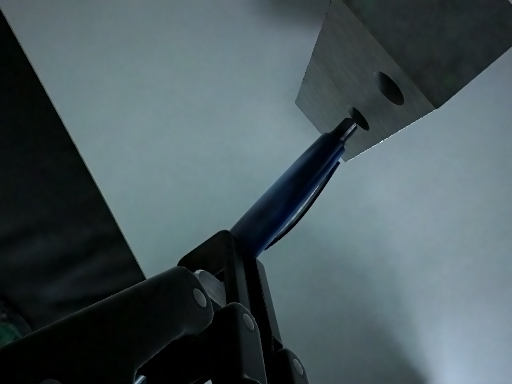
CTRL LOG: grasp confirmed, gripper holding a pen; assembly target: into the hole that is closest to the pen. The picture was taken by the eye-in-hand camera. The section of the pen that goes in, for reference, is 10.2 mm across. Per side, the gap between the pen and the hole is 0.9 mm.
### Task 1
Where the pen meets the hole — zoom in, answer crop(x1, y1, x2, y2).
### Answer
crop(230, 70, 380, 220)
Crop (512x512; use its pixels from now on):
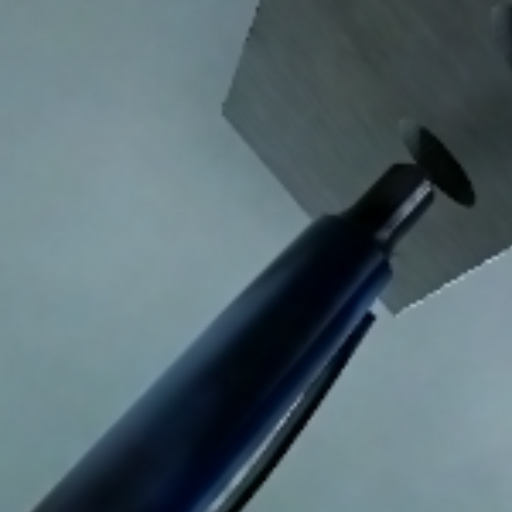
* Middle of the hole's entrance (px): (436, 162)
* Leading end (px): (421, 173)
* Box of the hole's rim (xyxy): [398, 118, 475, 207]
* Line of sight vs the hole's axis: 73 deg
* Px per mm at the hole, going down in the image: 9.4
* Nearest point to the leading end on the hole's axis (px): (414, 181)
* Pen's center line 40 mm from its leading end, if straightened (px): (126, 420)
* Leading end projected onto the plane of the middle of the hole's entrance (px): (443, 154)
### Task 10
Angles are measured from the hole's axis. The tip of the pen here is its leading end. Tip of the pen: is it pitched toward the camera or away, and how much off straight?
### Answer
Away, 8°
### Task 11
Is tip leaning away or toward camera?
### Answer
away
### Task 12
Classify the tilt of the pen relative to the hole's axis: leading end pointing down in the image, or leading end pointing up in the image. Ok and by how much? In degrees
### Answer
Up, 8 deg
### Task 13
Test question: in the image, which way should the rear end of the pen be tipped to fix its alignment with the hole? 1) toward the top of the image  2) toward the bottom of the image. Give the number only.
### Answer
1
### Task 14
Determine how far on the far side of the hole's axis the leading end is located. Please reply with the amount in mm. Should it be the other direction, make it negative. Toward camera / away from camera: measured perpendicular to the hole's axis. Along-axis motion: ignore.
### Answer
-3.8
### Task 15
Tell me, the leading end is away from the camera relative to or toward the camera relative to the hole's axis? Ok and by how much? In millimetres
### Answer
Toward, 3.8 mm
